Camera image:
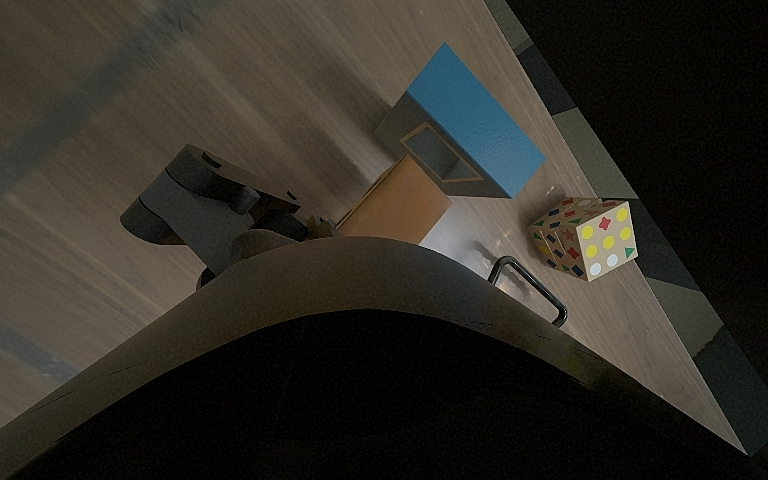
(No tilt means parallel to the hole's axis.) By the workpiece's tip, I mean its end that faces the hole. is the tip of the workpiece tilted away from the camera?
yes
